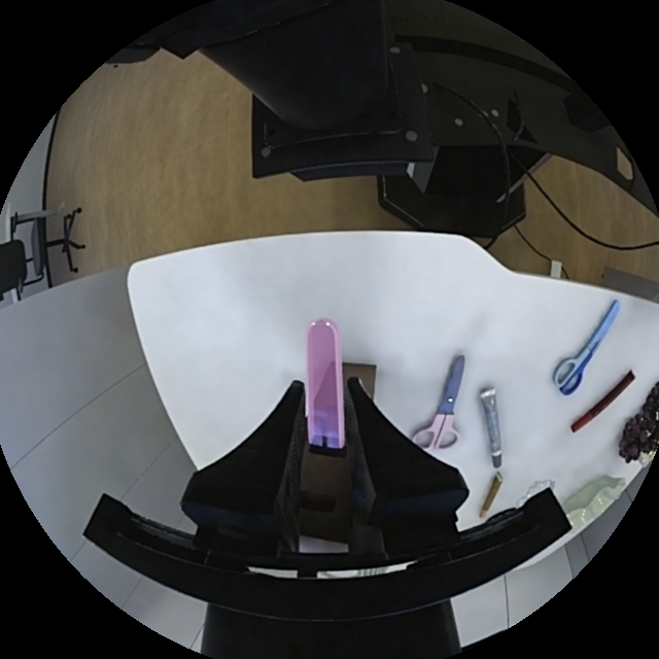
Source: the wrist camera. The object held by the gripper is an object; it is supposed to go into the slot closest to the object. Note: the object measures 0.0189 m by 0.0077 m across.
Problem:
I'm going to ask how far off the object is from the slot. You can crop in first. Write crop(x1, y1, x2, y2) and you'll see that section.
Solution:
crop(230, 330, 390, 490)
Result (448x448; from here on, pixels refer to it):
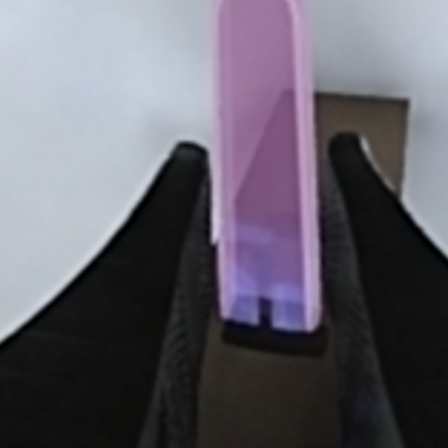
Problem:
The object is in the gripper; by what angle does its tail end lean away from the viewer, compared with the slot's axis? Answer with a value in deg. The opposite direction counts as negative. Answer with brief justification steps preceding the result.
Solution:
Leading end at (270, 312)
50 mm back along its center line: (263, 85)
If it were straight, that would be at (263, 88)
The difference has a component of 3.8 px away from the viewer
At about 3.1 px/mm, that's 3.8 / 3.1 = 1.2 mm
Its tail end leans asin(1.2 / 50) = 1° that way, so its leading end points toward the viewer
Final answer: 1
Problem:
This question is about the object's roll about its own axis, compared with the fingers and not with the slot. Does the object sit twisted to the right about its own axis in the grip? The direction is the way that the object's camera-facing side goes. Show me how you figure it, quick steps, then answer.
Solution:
Across its leading end, its midline runs from (223, 304) to (318, 319)
Square in the fingers, that would run from (221, 312) to (319, 310)
So it's rolled about 15° to the left
Final answer: no
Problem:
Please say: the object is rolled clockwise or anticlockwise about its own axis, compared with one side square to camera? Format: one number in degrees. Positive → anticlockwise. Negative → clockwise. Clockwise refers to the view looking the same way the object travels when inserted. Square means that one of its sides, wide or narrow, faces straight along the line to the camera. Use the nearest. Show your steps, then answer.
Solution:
Across its leading end, its midline runs from (223, 304) to (318, 319)
Square to the camera, that would run from (221, 313) to (319, 310)
So it's rolled about 15° clockwise
Final answer: -15
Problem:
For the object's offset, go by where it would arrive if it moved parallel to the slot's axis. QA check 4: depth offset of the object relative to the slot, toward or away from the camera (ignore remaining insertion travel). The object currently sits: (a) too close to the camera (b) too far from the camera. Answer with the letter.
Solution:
b
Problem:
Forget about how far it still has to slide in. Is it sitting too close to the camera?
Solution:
No
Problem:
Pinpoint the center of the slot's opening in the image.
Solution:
(275, 334)
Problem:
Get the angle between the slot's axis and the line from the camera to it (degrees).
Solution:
40°
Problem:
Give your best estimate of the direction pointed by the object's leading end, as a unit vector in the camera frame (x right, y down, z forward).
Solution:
[0.02, 0.94, 0.34]
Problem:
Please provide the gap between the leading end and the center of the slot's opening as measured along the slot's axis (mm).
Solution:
5.0 mm
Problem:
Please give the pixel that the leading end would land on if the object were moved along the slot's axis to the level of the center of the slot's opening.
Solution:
(271, 328)
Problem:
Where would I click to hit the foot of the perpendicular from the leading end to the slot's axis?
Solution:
(275, 318)
